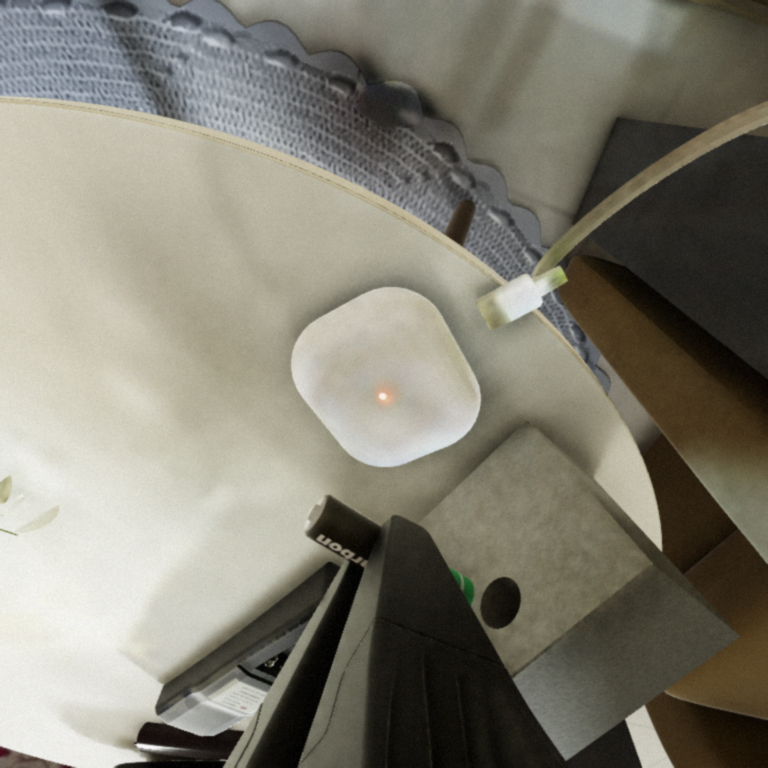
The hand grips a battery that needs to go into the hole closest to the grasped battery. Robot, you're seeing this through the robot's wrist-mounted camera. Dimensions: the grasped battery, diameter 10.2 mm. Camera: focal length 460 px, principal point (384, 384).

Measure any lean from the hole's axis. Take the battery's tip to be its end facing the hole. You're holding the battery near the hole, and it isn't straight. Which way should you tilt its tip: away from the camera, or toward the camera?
away

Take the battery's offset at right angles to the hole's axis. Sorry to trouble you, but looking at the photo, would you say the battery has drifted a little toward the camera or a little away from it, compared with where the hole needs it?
toward

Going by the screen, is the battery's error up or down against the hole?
The error is down on the screen.
